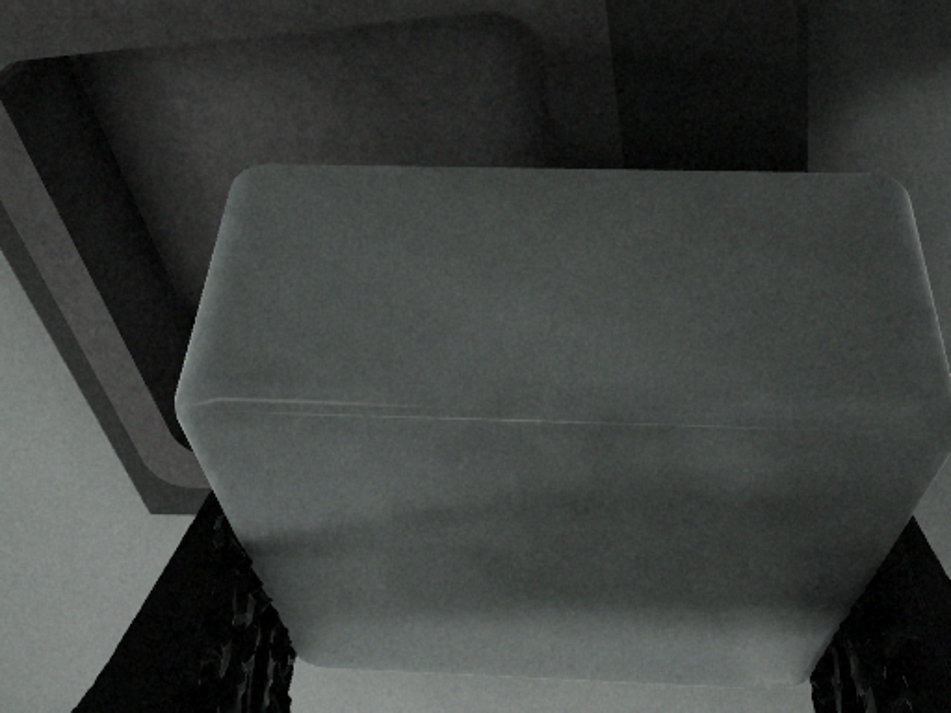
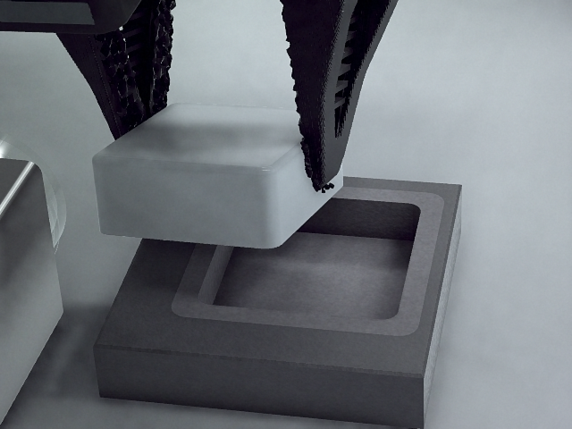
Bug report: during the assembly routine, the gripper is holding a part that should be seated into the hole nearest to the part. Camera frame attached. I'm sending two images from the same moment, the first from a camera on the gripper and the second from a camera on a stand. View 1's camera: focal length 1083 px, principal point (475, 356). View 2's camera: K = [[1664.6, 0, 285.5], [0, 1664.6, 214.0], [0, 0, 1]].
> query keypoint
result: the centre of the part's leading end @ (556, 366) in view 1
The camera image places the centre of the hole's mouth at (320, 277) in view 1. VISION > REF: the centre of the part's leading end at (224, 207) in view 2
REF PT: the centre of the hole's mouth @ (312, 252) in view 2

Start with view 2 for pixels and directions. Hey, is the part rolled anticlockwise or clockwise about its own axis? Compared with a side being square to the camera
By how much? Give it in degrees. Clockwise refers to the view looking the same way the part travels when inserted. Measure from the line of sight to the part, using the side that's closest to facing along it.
25.7° clockwise
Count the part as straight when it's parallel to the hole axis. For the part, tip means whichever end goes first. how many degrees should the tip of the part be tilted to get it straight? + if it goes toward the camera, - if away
-14.6°
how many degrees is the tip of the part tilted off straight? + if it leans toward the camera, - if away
+14.6°
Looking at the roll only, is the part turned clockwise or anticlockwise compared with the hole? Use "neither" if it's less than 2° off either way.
Clockwise
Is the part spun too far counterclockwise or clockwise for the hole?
Clockwise
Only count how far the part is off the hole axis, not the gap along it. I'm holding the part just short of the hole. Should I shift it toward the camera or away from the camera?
I should shift it toward the camera.
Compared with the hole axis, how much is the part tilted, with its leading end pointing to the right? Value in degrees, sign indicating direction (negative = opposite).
0.6
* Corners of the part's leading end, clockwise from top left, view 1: (220, 161), (923, 172), (785, 505), (325, 488)
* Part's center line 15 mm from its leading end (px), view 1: (553, 490)
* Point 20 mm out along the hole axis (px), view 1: (265, 393)
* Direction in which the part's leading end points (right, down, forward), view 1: [0.06, -0.82, 0.57]
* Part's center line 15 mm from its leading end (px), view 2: (220, 161)
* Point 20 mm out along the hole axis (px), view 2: (310, 198)
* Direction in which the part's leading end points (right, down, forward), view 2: [0.06, 0.94, 0.34]
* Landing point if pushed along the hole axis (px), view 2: (226, 233)
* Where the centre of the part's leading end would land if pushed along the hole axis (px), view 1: (567, 308)
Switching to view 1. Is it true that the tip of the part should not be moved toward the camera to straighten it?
Yes
